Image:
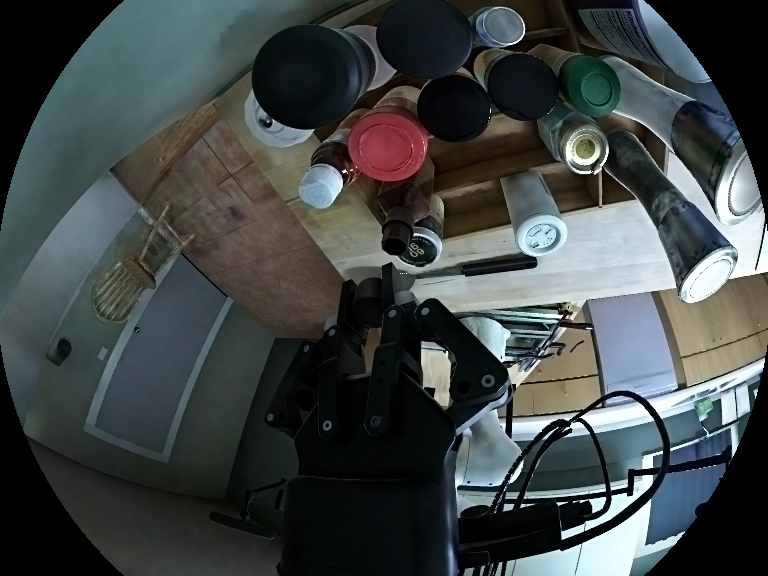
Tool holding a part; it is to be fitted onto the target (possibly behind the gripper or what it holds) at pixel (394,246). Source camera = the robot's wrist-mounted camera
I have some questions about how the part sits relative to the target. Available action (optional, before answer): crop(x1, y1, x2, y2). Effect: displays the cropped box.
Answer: crop(320, 210, 440, 330)
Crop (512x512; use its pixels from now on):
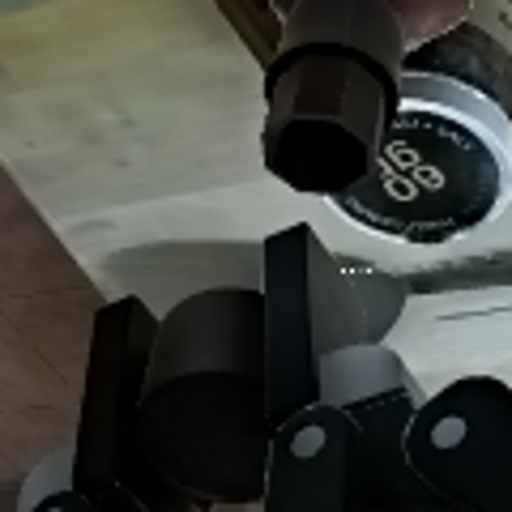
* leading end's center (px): [236, 353]
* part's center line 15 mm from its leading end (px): [227, 419]
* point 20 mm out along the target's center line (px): [299, 239]
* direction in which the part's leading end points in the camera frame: [0.07, -0.63, 0.78]
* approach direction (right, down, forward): [0.18, -0.80, 0.58]
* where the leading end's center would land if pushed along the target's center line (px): [285, 159]
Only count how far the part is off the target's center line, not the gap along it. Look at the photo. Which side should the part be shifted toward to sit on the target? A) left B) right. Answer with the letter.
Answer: B
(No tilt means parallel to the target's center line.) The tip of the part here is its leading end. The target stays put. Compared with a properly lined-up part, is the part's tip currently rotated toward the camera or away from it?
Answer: The tip is rotated 16° away from the camera.
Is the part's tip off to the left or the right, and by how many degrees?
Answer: The left, 4°
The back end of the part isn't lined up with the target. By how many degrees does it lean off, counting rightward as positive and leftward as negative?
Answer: +4°
